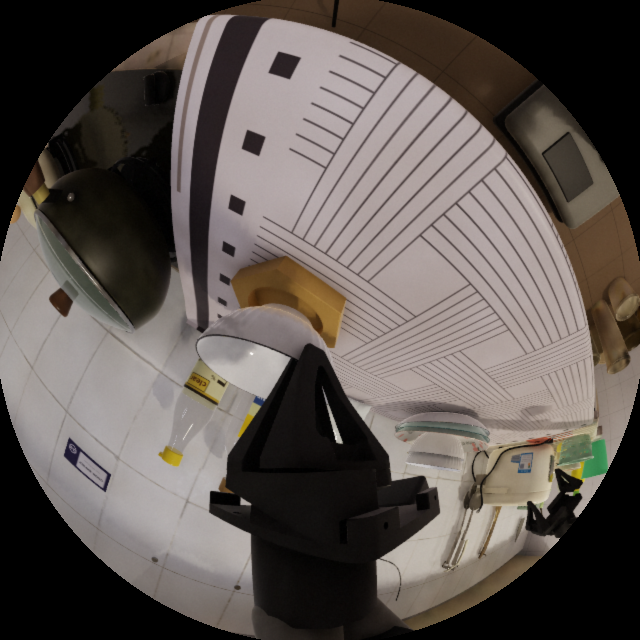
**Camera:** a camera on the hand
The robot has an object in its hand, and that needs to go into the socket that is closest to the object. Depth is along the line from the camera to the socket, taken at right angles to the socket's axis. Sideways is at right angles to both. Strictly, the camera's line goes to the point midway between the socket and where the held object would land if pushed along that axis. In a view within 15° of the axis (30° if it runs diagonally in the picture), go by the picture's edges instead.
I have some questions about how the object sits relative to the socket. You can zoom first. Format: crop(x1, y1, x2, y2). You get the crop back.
crop(190, 240, 390, 440)
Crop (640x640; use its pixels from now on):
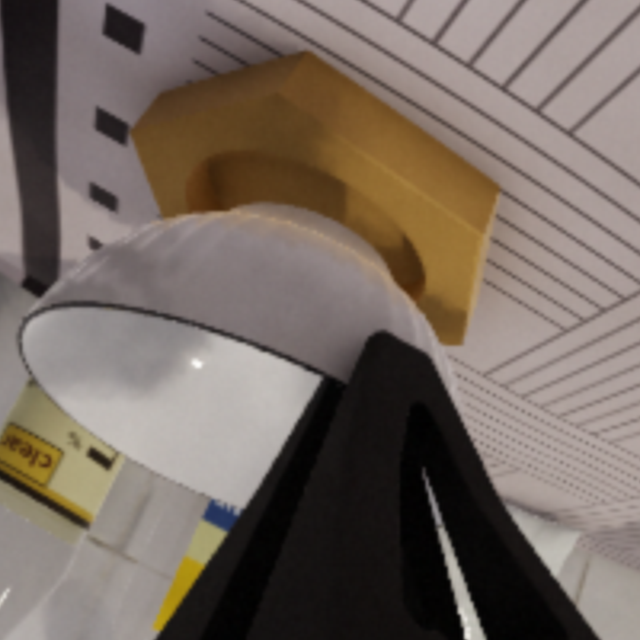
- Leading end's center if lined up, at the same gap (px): (275, 292)
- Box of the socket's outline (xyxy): [185, 151, 424, 320]
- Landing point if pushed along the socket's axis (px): (325, 220)
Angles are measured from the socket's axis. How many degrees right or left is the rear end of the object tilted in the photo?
4° right.
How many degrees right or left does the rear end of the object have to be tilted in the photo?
4° left.
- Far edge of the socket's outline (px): (275, 295)
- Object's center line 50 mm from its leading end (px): (238, 428)
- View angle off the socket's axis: 61°
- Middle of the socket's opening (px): (300, 245)
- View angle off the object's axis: 57°
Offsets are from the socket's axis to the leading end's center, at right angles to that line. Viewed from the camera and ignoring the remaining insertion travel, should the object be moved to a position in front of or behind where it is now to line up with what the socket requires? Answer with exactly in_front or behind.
behind
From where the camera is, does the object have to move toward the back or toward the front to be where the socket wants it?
back
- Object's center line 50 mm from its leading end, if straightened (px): (221, 427)
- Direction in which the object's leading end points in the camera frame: [0.22, -0.76, 0.60]
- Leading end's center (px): (300, 270)
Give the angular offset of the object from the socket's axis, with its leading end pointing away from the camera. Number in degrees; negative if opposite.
6
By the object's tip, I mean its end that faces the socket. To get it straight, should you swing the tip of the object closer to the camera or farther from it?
closer
